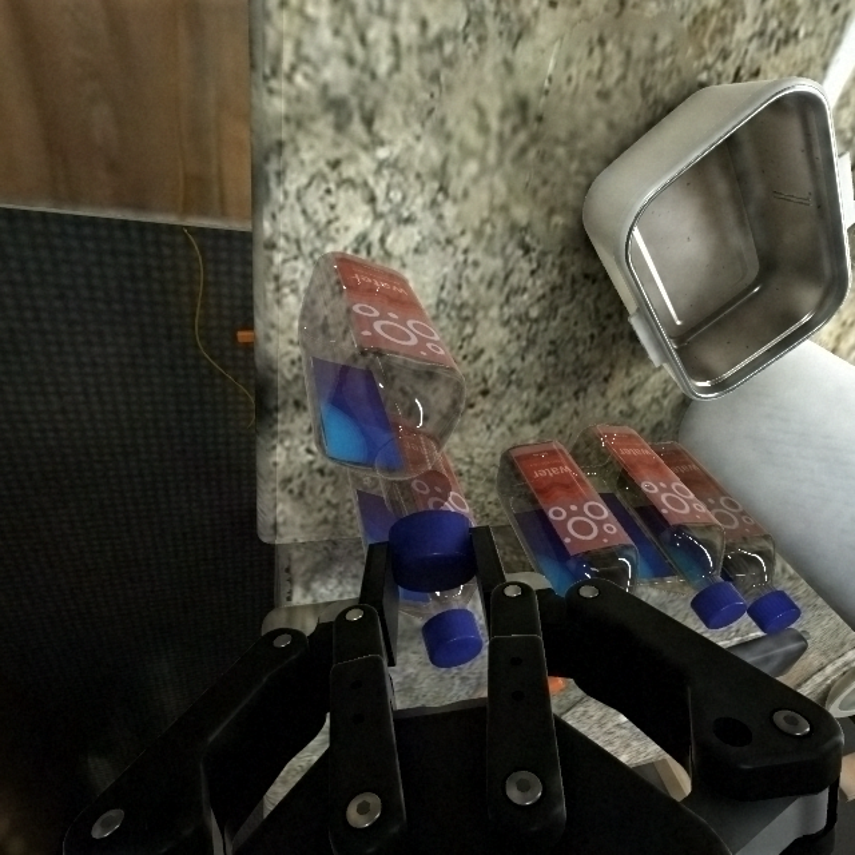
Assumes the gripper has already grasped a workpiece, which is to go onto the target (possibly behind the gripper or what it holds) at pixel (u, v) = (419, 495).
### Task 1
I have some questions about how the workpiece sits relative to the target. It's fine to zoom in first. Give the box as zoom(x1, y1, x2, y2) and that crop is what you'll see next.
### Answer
zoom(340, 440, 520, 620)
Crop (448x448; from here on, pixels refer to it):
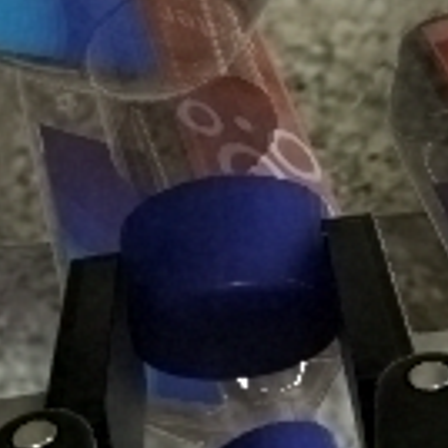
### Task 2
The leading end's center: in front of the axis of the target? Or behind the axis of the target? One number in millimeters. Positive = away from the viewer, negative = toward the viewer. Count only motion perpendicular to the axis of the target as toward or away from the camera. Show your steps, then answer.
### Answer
Leading end at (225, 231), target at (196, 138)
Gap along the axis ≈ 14.2 mm
Pushed straight on, it lands at (201, 162)
Its miss has a component of 23.9 px away from the viewer
Scale that way ≈ 4.38 px/mm
Offset = 23.9 / 4.38 = 5.5 mm
Answer: 5.5
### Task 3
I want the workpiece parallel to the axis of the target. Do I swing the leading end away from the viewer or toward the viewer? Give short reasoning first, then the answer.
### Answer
If it were straight, the workpiece would be seen about 52° from end-on
It's seen about 60° from end-on
Its rear end leans 60 - 52 = 8° away from the viewer, so its leading end points toward the viewer
Answer: Away
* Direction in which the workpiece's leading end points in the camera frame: [-0.10, -0.75, 0.66]
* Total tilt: 14 deg
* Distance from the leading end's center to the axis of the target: 5.5 mm
